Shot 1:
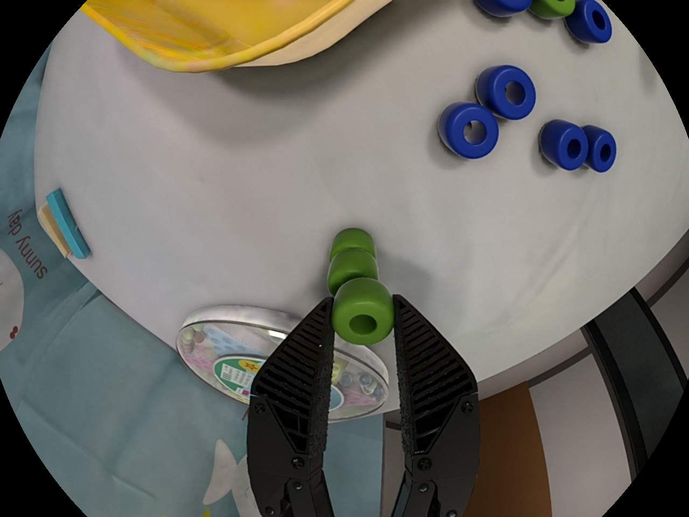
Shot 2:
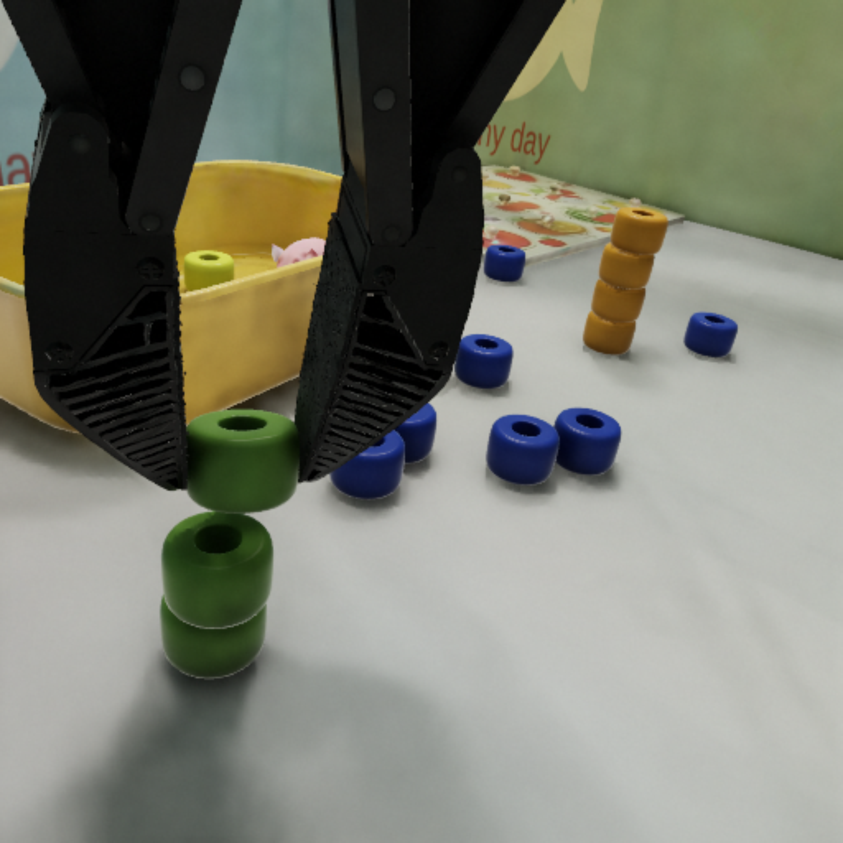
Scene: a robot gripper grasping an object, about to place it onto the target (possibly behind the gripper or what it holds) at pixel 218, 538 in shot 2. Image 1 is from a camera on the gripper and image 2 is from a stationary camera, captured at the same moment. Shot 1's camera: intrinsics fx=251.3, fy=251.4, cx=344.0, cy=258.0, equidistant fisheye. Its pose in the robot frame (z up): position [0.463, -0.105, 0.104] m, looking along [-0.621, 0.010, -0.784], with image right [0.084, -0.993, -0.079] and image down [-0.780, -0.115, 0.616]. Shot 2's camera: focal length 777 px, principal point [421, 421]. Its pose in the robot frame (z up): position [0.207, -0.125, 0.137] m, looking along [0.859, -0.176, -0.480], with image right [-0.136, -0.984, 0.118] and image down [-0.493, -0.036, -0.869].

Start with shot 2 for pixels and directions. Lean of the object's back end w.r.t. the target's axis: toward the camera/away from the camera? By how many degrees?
away, 12°
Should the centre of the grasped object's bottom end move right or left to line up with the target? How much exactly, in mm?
left, 5.9 mm
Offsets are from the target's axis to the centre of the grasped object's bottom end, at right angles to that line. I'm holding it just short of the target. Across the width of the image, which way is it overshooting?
To the right.
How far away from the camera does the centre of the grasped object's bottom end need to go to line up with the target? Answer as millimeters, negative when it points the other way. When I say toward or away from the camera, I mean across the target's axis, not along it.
-3.9
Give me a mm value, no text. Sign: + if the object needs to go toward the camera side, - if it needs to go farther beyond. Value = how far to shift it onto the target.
3.9
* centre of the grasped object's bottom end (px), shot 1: [363, 299]
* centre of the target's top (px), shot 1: [352, 289]
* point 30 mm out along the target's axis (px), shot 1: [348, 336]
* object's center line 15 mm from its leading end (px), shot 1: [363, 319]
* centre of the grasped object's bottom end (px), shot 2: [242, 494]
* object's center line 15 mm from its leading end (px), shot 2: [242, 438]
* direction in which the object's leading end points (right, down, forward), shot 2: [-0.07, 0.95, 0.30]
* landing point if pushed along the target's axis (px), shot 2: [242, 528]
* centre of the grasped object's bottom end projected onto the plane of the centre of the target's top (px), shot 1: [364, 284]
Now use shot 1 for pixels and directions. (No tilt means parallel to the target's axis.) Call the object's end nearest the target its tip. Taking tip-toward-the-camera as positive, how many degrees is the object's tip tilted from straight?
-12 degrees
